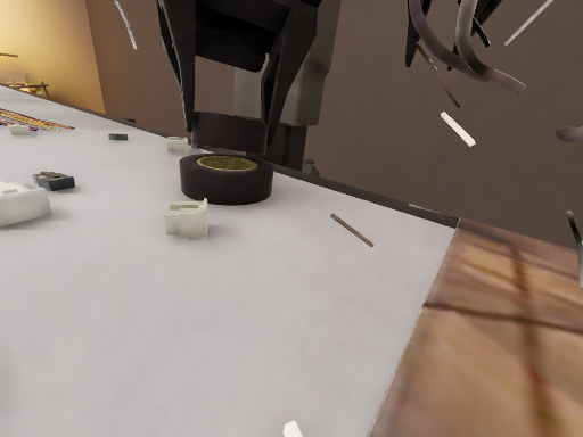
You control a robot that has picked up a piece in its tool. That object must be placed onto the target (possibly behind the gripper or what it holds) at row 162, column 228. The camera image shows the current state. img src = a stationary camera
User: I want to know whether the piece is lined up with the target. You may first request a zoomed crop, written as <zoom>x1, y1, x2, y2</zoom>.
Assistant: <zoom>100, 40, 300, 240</zoom>
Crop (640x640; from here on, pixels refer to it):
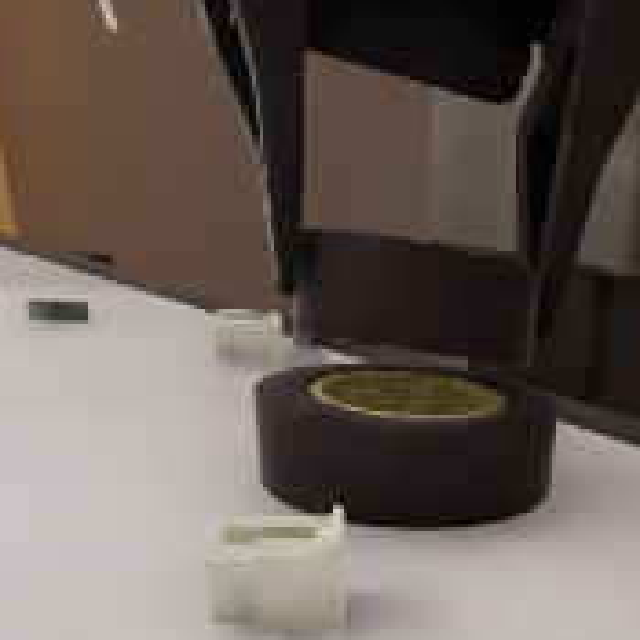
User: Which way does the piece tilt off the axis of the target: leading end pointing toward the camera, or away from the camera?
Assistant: toward
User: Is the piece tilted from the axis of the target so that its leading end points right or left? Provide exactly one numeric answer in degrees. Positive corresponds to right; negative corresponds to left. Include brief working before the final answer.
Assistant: Leading end at (415, 351)
10 mm back along its center line: (420, 302)
If it were straight, that would be at (416, 302)
The difference has a component of 3.9 px right
At about 5.02 px/mm, that's 3.9 / 5.02 = 0.8 mm
Its back end leans asin(0.8 / 10) = 5° that way, so its leading end points left
Answer: -5
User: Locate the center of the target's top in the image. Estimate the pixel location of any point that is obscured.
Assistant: (412, 391)
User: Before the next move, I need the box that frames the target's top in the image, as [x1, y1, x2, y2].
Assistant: [252, 361, 557, 432]
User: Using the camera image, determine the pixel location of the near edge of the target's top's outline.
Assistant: (411, 432)
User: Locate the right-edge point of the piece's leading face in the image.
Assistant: (528, 369)
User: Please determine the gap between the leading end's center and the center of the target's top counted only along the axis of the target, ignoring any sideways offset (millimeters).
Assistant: 7.8 mm
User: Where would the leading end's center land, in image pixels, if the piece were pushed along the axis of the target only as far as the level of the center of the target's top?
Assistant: (415, 388)
